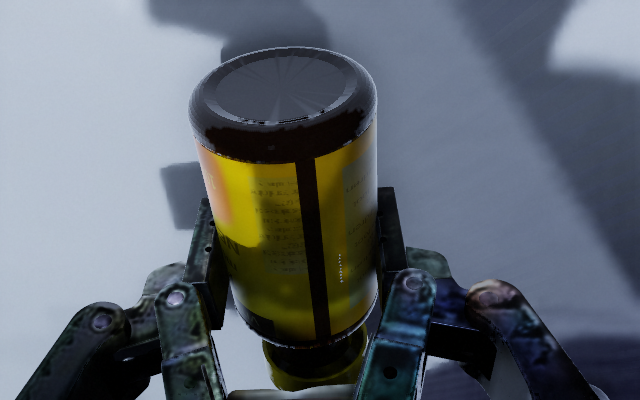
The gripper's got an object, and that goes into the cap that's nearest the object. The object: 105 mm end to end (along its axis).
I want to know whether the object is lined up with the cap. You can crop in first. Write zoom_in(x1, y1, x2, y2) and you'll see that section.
zoom_in(200, 60, 540, 400)
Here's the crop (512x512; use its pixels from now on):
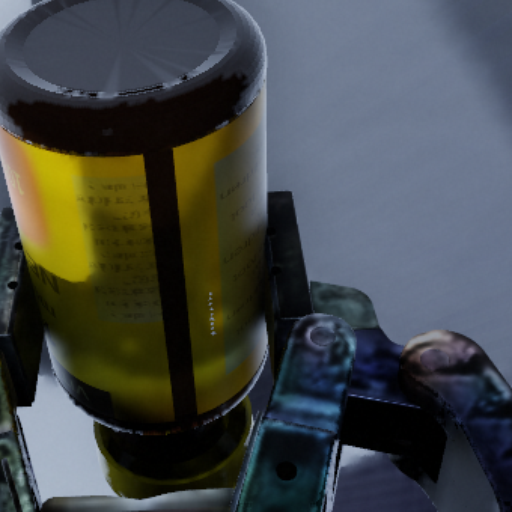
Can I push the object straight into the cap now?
Yes. It's lined up and straight, so slide it straight in.
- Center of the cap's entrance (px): (172, 416)
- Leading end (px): (168, 411)
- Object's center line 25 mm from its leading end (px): (160, 344)
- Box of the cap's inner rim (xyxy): [99, 361, 245, 479]
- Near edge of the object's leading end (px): (176, 463)
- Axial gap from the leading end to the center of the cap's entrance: 0.16 cm
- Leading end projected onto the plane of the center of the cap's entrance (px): (169, 415)
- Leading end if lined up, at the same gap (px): (171, 412)
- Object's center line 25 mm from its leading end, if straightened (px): (157, 342)
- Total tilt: 2°
